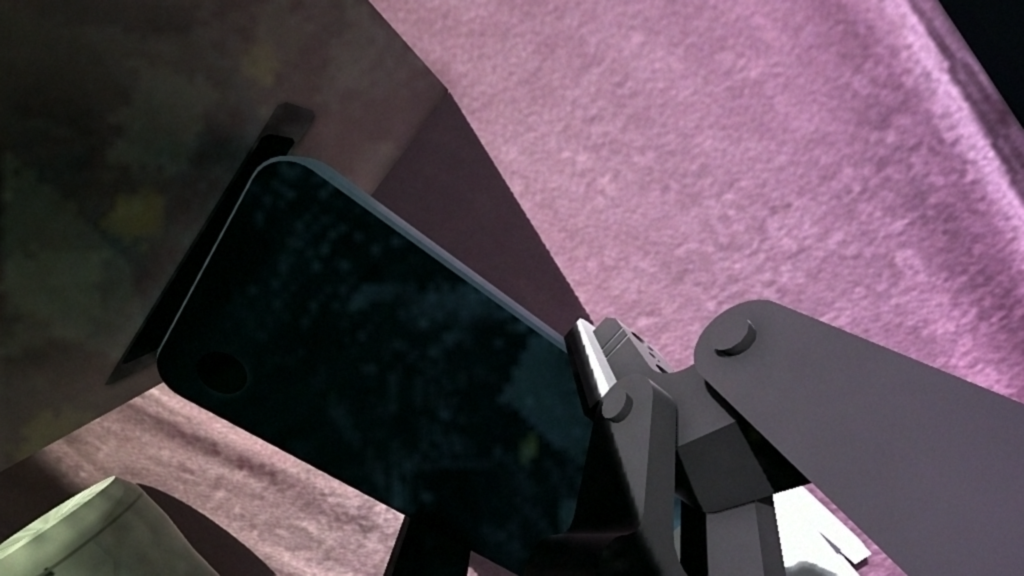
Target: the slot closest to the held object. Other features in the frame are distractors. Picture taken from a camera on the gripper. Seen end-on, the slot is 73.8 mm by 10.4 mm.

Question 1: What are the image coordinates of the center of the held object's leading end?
(211, 265)
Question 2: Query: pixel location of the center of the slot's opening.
(203, 258)
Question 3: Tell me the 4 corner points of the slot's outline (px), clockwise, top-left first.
(264, 132), (297, 138), (160, 348), (118, 367)
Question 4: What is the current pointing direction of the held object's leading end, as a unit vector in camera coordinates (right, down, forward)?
[-0.79, -0.58, -0.20]
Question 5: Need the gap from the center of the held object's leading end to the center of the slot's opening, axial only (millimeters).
3
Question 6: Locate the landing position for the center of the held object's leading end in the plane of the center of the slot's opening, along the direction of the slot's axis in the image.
(199, 256)
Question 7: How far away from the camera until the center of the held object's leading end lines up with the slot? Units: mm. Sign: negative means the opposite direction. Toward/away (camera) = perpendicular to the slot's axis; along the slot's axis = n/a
2
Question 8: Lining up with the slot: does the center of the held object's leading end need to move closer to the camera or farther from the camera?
farther
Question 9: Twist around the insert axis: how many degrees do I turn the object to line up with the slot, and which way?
1.9°, counterclockwise
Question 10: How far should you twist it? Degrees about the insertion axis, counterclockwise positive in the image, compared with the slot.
+1.9
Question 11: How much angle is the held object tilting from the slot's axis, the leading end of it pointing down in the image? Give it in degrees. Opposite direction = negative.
5.8
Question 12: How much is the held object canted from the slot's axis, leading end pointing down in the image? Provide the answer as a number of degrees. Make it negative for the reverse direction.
5.8
